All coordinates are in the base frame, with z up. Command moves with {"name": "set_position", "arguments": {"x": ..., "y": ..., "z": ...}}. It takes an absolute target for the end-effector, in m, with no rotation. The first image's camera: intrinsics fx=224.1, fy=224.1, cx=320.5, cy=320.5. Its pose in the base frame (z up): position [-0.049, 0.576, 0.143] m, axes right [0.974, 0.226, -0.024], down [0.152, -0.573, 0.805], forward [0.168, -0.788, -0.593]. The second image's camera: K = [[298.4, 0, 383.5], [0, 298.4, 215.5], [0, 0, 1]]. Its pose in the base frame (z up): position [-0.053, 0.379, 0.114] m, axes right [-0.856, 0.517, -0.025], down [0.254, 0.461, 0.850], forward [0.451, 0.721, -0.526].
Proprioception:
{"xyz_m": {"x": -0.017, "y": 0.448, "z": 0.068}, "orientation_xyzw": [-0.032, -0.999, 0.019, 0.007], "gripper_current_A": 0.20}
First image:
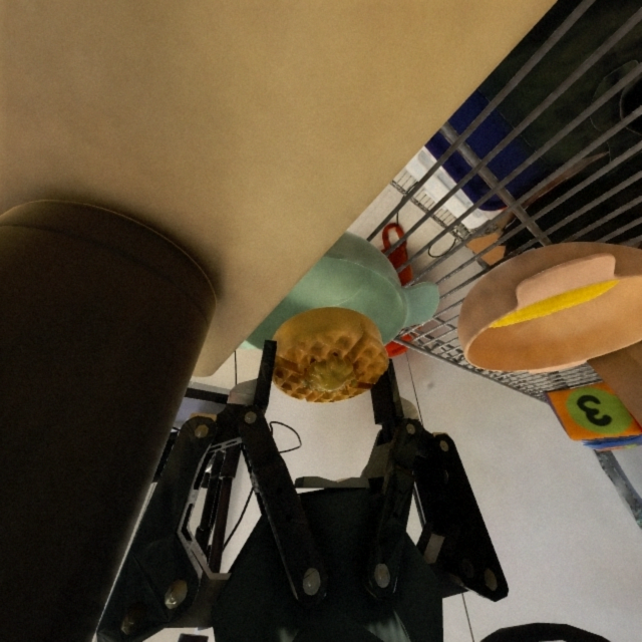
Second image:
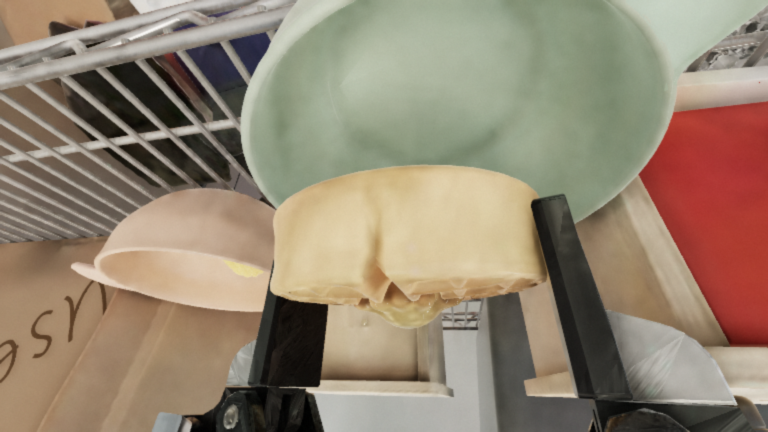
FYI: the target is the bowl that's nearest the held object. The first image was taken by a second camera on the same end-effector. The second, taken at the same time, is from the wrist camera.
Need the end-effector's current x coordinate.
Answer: -0.017 m
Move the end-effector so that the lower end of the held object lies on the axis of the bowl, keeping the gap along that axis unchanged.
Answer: {"name": "set_position", "arguments": {"x": -0.026, "y": 0.454, "z": 0.068}}
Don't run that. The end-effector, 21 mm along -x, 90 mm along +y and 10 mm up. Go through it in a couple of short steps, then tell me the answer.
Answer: Now at {"x": -0.017, "y": 0.448, "z": 0.068}
Move by {"x": -0.021, "y": 0.090, "z": 0.010}
x: -0.017 - 0.021 = -0.038
y: 0.448 + 0.090 = 0.538
z: 0.068 + 0.010 = 0.078
Final answer: {"name": "set_position", "arguments": {"x": -0.038, "y": 0.538, "z": 0.078}}
